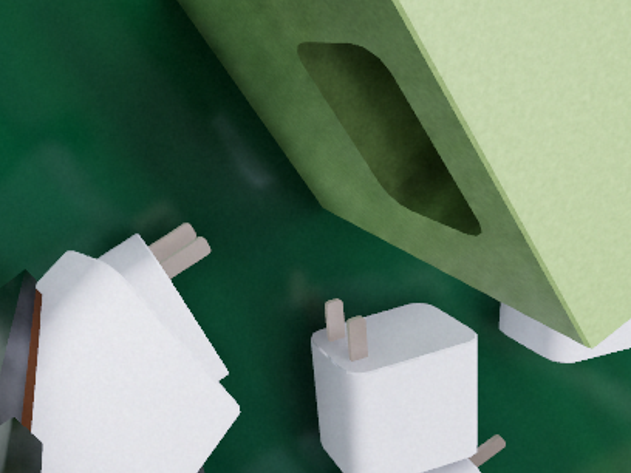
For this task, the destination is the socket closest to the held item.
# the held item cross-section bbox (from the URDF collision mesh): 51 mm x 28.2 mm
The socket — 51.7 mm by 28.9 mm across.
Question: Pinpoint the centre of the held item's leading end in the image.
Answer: [152, 327]
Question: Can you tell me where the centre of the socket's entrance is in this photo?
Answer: [384, 137]
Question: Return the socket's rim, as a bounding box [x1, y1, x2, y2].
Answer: [287, 41, 492, 245]
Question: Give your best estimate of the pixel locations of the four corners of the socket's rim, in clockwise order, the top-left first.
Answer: [287, 41], [374, 43], [492, 245], [391, 202]
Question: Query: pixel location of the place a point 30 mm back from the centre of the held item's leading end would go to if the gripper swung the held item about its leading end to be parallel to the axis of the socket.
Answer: [55, 408]
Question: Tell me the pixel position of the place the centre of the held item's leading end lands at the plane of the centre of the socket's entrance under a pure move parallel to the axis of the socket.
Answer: [373, 145]
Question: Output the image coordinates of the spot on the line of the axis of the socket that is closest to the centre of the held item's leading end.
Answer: [150, 331]
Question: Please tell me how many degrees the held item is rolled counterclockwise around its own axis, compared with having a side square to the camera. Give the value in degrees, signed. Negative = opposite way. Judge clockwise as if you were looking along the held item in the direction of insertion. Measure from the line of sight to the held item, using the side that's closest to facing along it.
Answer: -32.8
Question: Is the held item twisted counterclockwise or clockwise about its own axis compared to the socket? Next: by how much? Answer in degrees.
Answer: Counterclockwise, 1.4°
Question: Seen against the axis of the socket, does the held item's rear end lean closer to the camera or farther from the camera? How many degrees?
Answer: Closer, 16.8°
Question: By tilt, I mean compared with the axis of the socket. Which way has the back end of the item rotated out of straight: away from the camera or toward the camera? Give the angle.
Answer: Toward the camera, 16.8°
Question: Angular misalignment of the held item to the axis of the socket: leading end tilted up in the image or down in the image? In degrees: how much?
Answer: Up, 10.4°
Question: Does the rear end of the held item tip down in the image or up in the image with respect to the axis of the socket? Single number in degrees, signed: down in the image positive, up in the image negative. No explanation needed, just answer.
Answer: 10.4
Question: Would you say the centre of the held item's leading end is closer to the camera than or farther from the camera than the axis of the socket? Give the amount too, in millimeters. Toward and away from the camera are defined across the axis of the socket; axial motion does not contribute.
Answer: Farther, 7.6 mm
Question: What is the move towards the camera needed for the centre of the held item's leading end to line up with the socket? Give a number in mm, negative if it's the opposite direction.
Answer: 7.6
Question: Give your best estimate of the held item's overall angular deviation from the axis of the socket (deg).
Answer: 19.7°
